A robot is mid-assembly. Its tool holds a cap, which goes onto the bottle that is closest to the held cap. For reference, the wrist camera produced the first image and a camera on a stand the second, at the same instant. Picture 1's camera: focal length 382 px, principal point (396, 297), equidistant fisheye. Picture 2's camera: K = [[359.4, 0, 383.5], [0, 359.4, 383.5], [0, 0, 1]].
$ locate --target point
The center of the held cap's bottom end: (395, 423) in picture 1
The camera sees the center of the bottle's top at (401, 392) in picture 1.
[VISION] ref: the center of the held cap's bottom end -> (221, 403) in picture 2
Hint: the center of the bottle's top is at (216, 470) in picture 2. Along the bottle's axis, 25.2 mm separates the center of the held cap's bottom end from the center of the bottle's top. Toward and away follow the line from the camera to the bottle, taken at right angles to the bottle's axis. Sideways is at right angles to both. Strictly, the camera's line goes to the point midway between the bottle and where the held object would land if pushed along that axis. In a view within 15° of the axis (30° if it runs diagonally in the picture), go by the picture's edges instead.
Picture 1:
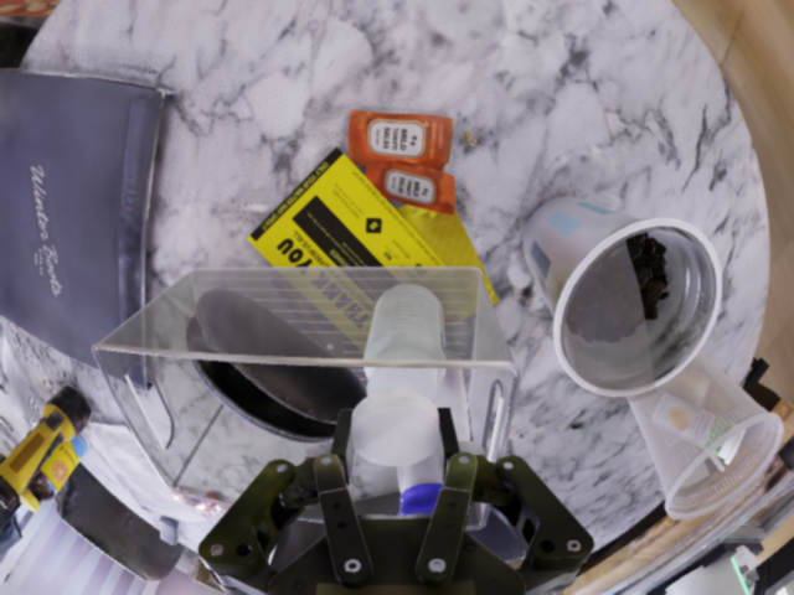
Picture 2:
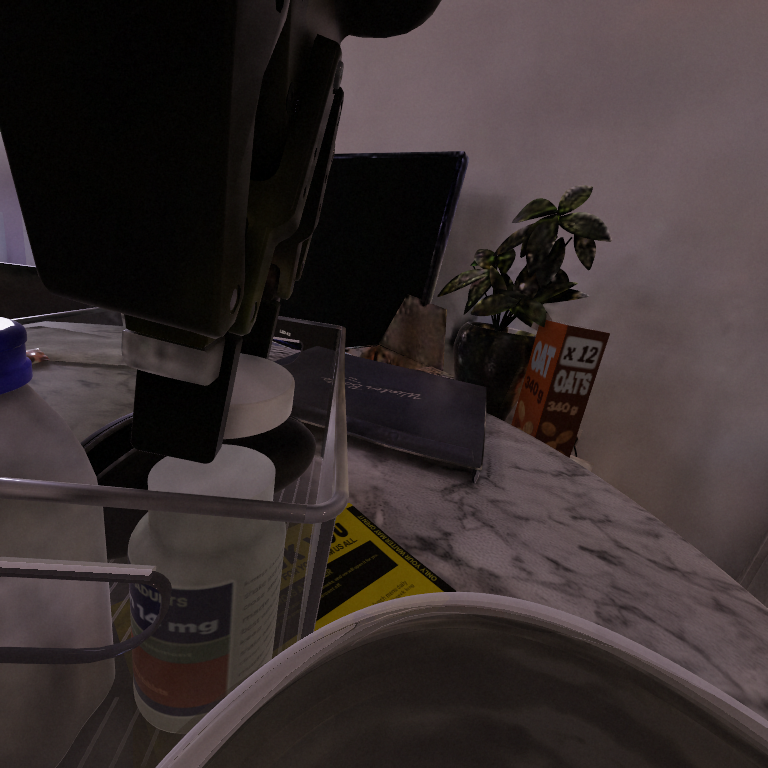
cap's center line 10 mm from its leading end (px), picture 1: (395, 436)
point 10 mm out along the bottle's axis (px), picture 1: (400, 404)
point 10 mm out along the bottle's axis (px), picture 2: (217, 445)
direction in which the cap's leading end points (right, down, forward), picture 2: [-0.21, 0.91, 0.36]
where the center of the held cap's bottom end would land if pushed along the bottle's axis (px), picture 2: (217, 467)
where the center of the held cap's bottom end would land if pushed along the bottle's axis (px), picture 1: (398, 392)

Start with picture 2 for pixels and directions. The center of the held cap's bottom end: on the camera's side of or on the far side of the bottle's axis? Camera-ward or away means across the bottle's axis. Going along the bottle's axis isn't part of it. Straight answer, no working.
far side

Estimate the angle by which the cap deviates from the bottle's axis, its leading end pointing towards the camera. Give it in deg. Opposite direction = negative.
-5

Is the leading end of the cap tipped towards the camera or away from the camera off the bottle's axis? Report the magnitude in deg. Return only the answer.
away, 5°

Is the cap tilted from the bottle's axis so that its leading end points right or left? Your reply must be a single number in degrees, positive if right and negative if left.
1

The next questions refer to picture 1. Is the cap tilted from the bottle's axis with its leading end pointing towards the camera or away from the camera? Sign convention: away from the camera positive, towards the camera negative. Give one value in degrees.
1

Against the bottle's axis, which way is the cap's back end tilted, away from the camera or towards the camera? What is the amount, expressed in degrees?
towards, 1°
